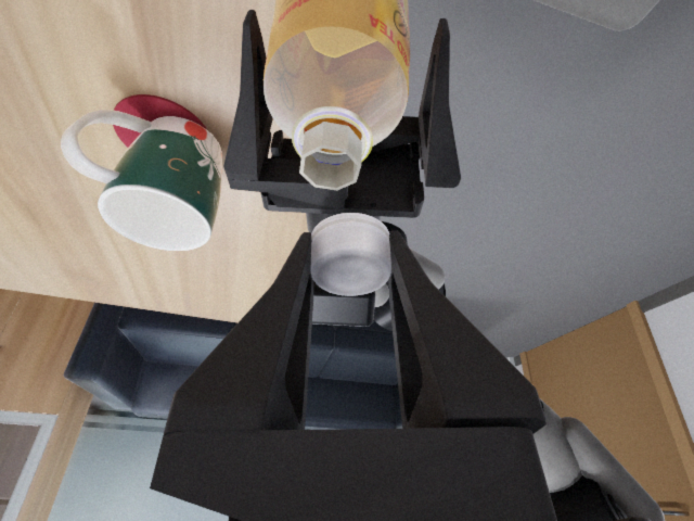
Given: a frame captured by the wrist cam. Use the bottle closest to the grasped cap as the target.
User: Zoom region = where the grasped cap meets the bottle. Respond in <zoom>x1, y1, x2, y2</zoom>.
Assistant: <zoom>220, 100, 420, 300</zoom>
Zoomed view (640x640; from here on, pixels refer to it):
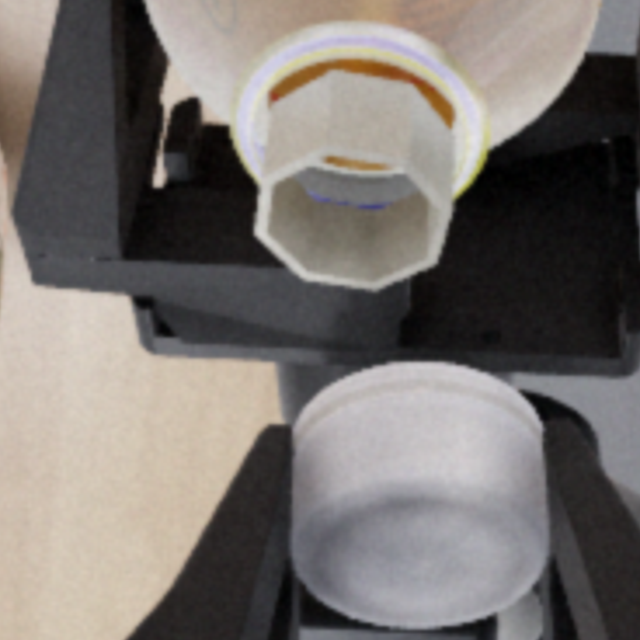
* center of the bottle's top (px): (352, 222)
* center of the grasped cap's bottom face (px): (417, 451)
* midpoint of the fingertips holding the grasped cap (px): (418, 456)
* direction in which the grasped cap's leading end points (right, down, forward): [-0.01, -0.79, 0.61]
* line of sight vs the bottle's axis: 46°
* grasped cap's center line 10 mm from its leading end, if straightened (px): (414, 525)
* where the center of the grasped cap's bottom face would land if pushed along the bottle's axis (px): (424, 299)
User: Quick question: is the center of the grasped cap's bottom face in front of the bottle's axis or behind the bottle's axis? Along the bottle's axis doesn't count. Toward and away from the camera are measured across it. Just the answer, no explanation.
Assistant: behind
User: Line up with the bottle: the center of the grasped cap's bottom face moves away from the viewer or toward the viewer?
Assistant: toward
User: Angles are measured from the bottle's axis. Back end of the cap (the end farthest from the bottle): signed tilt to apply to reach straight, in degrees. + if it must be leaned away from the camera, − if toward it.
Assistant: 7°
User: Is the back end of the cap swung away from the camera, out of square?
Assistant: No
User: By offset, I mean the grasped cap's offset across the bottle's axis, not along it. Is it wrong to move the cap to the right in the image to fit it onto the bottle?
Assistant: Yes
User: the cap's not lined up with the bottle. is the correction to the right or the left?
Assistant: to the left
